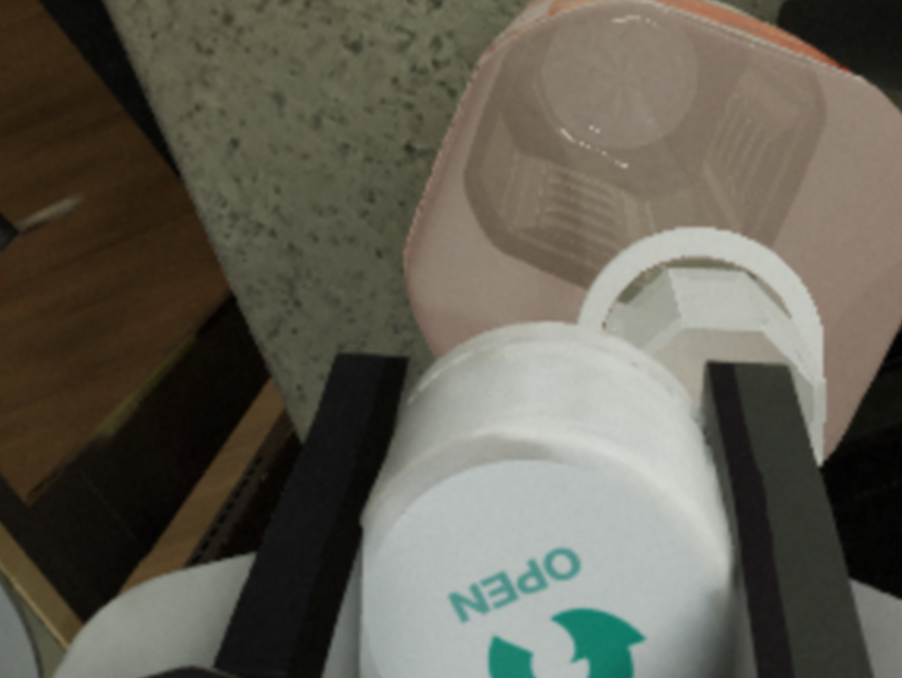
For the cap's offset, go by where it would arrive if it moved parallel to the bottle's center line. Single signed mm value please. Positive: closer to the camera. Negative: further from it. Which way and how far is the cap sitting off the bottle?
5.8
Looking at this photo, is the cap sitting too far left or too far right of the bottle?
It's sitting too far left.
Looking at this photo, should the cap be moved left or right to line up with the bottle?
It should be moved right.
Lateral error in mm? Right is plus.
-17.7 mm
